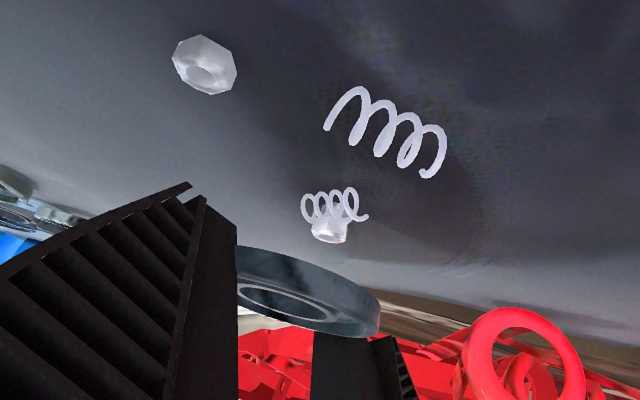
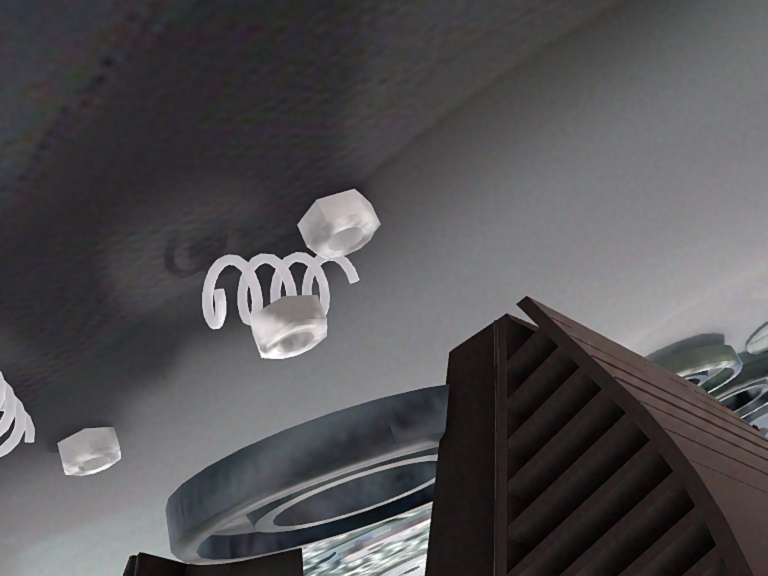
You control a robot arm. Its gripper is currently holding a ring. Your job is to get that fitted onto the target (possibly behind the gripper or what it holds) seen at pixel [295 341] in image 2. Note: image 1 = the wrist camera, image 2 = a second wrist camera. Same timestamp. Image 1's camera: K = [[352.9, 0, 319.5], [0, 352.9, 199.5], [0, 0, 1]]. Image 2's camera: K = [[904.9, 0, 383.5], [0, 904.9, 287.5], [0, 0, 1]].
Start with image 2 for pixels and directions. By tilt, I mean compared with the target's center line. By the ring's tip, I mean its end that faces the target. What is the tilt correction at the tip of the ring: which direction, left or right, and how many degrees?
Left, 5°

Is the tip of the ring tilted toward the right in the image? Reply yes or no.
yes

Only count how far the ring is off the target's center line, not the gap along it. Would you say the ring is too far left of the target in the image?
No

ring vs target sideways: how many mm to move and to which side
1 mm, left

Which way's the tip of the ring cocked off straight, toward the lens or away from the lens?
Toward

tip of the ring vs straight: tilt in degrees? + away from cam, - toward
-4°

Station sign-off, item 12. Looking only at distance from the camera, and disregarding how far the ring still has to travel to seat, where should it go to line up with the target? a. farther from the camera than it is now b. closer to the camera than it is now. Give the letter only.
b
